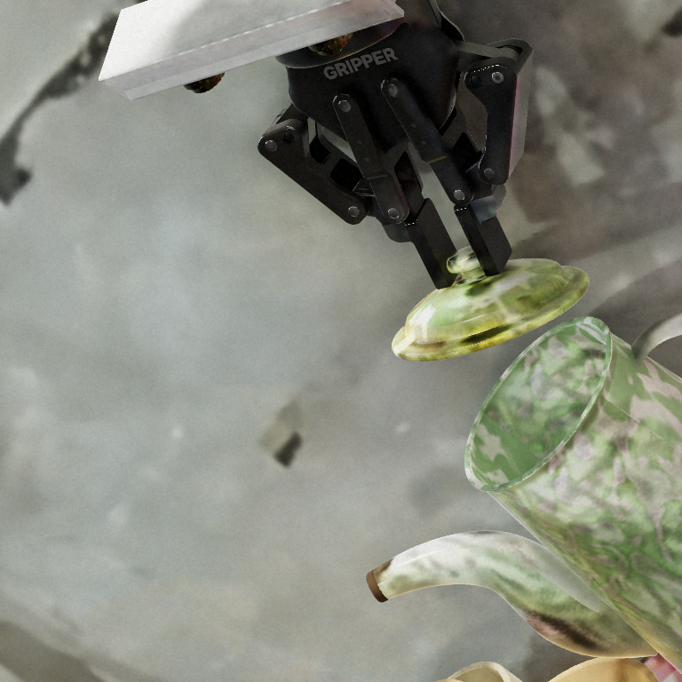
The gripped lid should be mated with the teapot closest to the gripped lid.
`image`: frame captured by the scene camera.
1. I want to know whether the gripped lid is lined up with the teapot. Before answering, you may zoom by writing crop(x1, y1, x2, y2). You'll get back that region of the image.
crop(260, 110, 660, 510)
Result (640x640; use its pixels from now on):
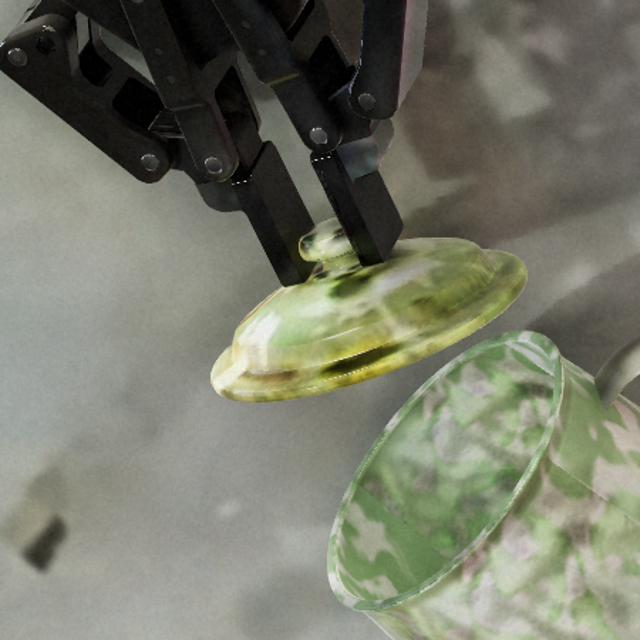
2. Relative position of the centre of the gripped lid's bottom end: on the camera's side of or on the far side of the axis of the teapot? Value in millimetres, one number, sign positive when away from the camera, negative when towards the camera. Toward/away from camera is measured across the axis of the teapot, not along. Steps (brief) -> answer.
Leading end at x=370, y=330, teapot at x=441, y=467
Gap along the axis ≈ 35.5 mm
Pushed straight on, it lands at x=458, y=401
Its miss has a component of 27.5 px away from the camera
Scale that way ≈ 1.47 px/mm
Offset = 27.5 / 1.47 = 18.7 mm
Answer: +18.7
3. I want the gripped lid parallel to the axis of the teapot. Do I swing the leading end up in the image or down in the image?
up
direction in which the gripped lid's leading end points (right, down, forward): [0.35, 0.90, 0.25]
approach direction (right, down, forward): [0.74, 0.57, 0.35]
